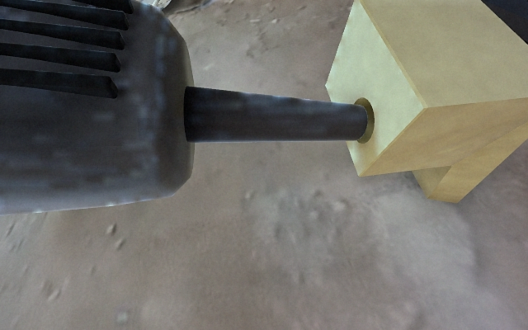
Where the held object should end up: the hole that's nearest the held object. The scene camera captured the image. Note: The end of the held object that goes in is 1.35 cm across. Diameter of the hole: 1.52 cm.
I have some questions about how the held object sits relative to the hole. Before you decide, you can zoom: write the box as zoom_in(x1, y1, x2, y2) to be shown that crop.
zoom_in(260, 60, 410, 210)
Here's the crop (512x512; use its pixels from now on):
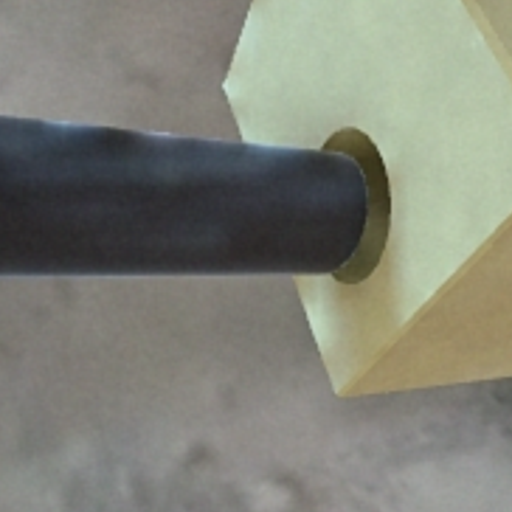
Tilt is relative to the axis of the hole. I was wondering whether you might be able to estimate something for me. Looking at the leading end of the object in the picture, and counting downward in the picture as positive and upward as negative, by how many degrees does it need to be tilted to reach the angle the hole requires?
-8°
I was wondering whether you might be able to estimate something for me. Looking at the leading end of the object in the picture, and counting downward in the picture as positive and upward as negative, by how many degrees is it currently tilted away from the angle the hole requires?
+8°
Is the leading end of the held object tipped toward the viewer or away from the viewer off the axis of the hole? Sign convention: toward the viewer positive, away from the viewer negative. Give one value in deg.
-5
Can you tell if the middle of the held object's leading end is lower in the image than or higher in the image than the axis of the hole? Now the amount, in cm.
lower, 0.06 cm
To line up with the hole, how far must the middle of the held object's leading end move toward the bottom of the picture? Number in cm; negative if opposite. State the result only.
-0.06
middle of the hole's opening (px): (345, 207)
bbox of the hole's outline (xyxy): [308, 127, 391, 284]
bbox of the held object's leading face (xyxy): [300, 151, 373, 275]
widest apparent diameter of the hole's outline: 158 px
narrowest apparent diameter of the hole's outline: 83 px
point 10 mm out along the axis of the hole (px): (247, 217)
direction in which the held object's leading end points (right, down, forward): [0.98, 0.01, 0.18]
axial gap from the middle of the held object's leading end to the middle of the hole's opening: 0.15 cm
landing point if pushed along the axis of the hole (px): (348, 213)
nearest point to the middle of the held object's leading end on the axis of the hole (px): (331, 209)
